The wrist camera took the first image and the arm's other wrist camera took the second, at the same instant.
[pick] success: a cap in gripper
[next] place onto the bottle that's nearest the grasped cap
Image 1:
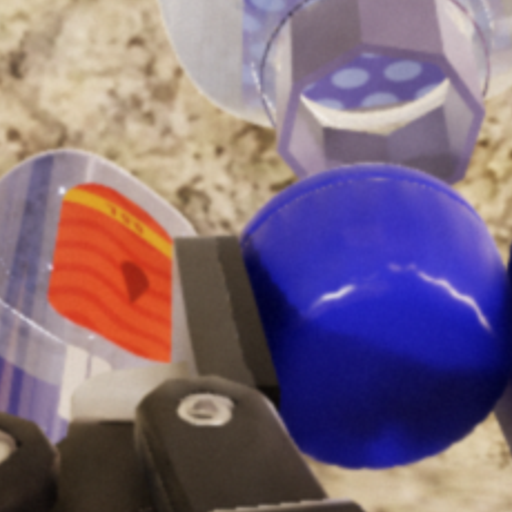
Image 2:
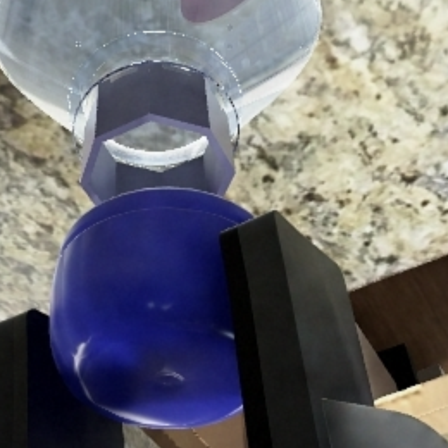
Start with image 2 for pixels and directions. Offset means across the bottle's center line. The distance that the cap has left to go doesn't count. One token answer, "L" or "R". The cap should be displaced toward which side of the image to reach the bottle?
L
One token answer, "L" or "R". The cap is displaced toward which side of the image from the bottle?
R
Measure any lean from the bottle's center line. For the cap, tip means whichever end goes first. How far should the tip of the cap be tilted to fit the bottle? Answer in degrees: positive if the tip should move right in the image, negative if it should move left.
-1.9°
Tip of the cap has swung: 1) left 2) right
2
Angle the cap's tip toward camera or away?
away
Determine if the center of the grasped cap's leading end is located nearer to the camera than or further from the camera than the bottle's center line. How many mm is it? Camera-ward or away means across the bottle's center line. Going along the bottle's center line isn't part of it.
Nearer, 4.8 mm
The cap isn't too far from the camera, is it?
No, it isn't.
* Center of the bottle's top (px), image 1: [379, 133]
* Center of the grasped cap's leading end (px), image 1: [357, 272]
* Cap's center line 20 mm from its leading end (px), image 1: [383, 380]
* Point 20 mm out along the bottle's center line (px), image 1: [390, 228]
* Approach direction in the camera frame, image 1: [0.04, -0.66, 0.75]
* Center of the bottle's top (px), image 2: [156, 178]
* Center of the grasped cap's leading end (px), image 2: [168, 258]
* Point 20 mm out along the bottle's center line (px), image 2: [158, 260]
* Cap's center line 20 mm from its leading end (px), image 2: [167, 379]
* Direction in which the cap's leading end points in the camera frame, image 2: [0.03, -0.72, 0.69]
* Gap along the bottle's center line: 24.4 mm
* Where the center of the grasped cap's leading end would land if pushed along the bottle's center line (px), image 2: [164, 155]
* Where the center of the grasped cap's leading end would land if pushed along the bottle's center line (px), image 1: [347, 152]
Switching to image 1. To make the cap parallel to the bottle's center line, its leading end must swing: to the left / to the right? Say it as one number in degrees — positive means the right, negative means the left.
+5.4
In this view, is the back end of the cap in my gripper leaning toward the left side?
No
